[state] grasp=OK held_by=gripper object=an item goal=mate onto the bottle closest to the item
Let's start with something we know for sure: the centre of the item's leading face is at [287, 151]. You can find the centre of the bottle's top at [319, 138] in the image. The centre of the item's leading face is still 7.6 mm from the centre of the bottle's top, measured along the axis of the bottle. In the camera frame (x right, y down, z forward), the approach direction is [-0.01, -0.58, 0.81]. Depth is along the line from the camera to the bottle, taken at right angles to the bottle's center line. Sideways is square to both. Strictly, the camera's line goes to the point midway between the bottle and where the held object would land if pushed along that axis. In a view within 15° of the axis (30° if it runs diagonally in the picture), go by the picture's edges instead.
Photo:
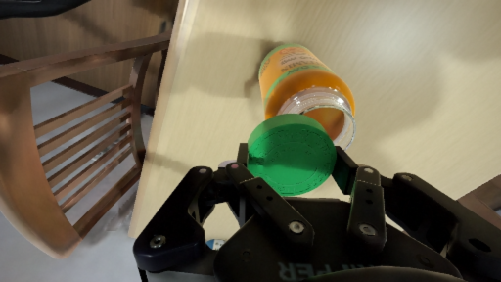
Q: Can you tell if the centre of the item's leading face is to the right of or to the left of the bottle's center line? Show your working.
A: Leading end at [287, 151], bottle at [319, 138]
Gap along the axis ≈ 7.6 mm
Pushed straight on, it lands at [285, 146]
Its miss has a component of 34.3 px left
Scale that way ≈ 1.18 px/mm
Offset = 34.3 / 1.18 = 29.1 mm
Final answer: Left

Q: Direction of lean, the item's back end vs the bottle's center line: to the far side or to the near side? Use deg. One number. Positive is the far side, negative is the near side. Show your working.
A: Leading end at [287, 151]
10 mm back along its center line: [288, 158]
If it were straight, that would be at [289, 159]
The difference has a component of 0.7 px to the near side
At about 0.94 px/mm, that's 0.7 / 0.94 = 0.7 mm
Its back end leans asin(0.7 / 10) = 4° that way, so its leading end points to the far side
Final answer: -4
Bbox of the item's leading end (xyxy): [246, 113, 328, 182]
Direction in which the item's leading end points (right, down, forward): [0.00, -0.52, 0.86]
